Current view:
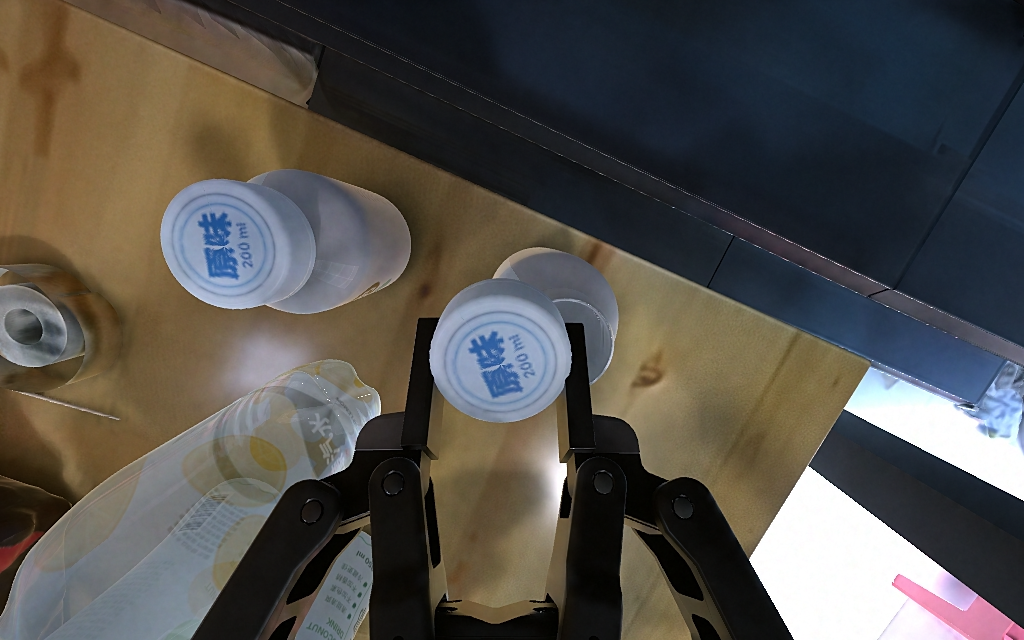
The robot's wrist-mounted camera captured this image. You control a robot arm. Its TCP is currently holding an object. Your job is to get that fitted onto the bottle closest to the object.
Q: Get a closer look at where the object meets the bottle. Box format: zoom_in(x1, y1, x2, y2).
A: zoom_in(320, 140, 680, 500)
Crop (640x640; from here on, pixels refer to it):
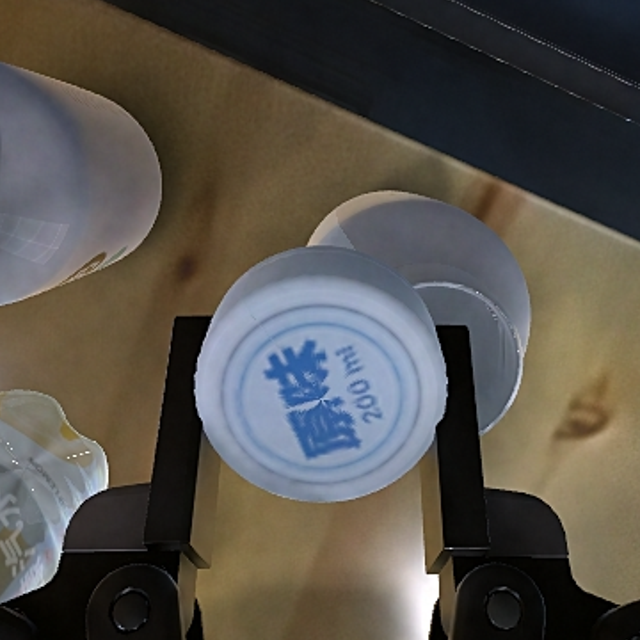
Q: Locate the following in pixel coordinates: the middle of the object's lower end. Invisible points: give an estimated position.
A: [322, 355]
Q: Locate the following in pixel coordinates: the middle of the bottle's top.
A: [433, 366]
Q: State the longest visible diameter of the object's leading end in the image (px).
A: 227 px
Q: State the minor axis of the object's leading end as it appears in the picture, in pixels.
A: 208 px
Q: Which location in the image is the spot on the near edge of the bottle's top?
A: [413, 279]
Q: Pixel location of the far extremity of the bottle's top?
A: [453, 448]
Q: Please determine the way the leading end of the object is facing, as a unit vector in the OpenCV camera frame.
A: [-0.01, -0.35, 0.94]
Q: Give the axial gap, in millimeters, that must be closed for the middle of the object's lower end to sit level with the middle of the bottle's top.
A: 6.0 mm
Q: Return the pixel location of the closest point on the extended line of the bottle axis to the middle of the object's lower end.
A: [438, 375]
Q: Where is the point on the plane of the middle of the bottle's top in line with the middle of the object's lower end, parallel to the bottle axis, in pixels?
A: [323, 347]
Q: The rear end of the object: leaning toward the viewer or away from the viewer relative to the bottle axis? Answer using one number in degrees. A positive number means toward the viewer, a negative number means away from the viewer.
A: -8
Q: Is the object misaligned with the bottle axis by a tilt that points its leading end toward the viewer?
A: yes
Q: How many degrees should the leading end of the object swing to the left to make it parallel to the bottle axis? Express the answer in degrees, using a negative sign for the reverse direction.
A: 3
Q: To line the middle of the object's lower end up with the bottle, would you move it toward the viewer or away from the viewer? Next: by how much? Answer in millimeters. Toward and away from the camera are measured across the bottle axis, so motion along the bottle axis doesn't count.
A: away, 8.8 mm
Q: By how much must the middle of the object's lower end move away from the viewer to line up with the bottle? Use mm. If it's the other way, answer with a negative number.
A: 8.8
